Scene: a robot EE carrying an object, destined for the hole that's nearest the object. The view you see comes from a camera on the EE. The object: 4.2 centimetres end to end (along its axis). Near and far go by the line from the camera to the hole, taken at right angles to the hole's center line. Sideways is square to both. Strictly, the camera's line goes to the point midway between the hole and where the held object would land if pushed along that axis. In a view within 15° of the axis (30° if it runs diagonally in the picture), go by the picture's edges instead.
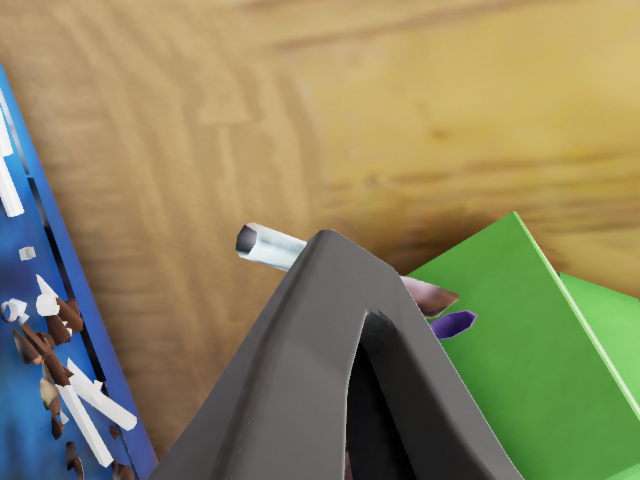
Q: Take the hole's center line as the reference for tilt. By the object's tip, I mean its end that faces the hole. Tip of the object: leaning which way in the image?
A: Right
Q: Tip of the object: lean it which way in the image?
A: Left
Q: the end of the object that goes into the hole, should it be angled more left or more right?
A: left
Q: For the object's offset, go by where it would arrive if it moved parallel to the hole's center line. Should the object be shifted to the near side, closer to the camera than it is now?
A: Yes
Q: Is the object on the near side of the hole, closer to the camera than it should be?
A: No
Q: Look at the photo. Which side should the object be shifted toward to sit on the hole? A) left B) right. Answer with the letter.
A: A
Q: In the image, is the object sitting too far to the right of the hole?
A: Yes
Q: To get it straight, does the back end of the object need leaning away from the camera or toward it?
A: Away from the camera
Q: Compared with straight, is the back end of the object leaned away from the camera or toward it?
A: Toward the camera
